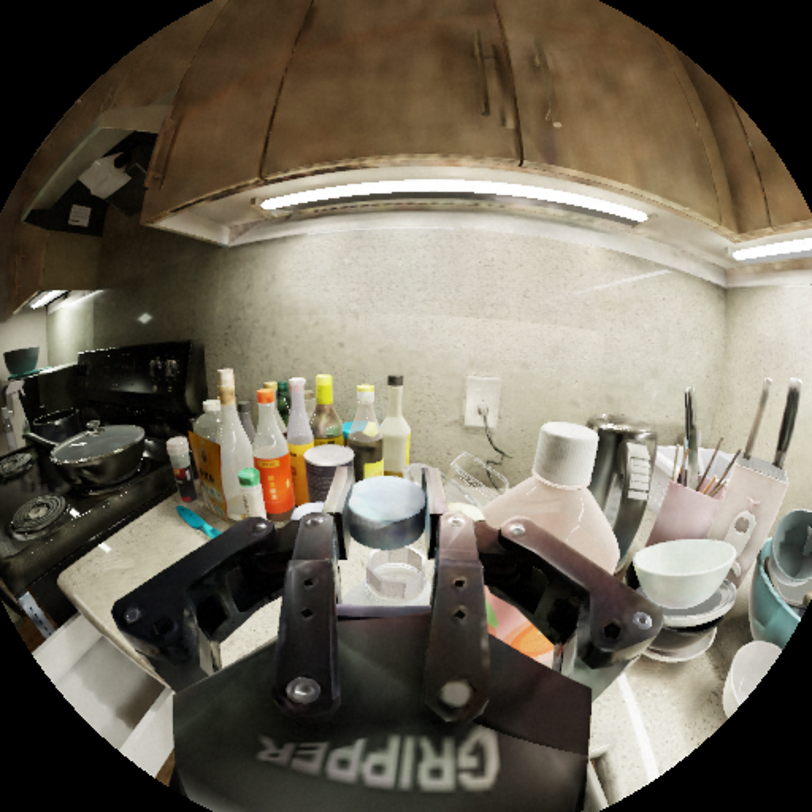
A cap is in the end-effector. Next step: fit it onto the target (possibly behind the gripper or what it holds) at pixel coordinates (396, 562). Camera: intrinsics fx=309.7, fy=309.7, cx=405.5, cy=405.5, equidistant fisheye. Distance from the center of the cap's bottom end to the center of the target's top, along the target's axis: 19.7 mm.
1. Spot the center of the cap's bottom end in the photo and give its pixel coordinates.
[385, 523]

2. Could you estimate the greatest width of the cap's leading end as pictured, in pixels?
79

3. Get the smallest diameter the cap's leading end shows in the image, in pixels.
50

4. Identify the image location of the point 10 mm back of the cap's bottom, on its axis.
[385, 504]

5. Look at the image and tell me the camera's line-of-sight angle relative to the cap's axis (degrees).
50

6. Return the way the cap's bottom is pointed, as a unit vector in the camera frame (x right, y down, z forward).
[-0.03, 0.95, 0.31]

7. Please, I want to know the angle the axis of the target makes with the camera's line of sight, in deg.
48

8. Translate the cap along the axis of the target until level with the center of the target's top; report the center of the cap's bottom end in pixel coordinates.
[385, 558]

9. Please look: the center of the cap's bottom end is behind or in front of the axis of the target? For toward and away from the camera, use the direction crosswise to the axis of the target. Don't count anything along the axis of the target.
Behind

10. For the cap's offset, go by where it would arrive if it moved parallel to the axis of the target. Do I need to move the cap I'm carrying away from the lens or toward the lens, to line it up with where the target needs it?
I need to move it toward the lens.

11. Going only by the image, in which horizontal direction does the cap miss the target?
Leftward

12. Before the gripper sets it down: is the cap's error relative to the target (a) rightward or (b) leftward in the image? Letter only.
b

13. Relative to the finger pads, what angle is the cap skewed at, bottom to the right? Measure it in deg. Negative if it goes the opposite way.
0

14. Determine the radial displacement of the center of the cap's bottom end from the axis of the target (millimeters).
5.3
